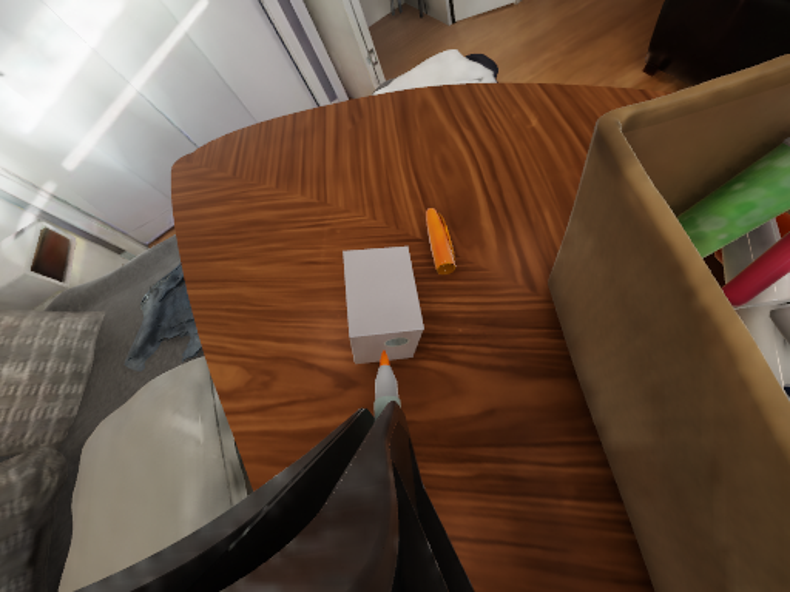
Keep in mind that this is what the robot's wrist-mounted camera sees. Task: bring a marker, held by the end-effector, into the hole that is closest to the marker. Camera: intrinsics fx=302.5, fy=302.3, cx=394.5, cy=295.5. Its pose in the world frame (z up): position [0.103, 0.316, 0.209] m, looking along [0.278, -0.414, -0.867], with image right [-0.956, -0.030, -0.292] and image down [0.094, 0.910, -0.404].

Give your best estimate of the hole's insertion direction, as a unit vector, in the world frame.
[0.18, -0.98, 0.00]

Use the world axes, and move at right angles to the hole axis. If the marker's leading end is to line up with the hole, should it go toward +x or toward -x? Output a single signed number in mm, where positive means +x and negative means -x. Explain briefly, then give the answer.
Move to the right ≈ 7.0 mm, along [-0.95, -0.17, -0.27]
Move away from the viewer ≈ 4.5 mm, along [0.26, 0.05, -0.96]
x: 7.0 × -0.95 + 4.5 × 0.26 = -5.5 mm
Final answer: -5.5

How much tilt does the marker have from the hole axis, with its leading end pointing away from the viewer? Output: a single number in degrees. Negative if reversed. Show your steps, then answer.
If it were straight, the marker would be seen about 73° from end-on
It's seen about 60° from end-on
Its rear end leans 73 - 60 = 13° toward the viewer, so its leading end points away from the viewer
Final answer: 13

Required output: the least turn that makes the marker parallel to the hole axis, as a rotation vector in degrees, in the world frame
[-13, -2, 0]

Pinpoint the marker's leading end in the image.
[383, 350]

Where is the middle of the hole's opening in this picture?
[396, 342]

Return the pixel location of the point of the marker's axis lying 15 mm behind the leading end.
[385, 378]

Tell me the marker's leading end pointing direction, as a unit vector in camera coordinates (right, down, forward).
[-0.07, -0.77, 0.64]

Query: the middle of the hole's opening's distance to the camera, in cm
15.7 cm

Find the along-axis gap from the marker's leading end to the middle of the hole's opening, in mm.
4.6

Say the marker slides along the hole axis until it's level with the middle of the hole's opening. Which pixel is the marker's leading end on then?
[382, 341]

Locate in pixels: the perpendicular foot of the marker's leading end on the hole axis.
[398, 350]
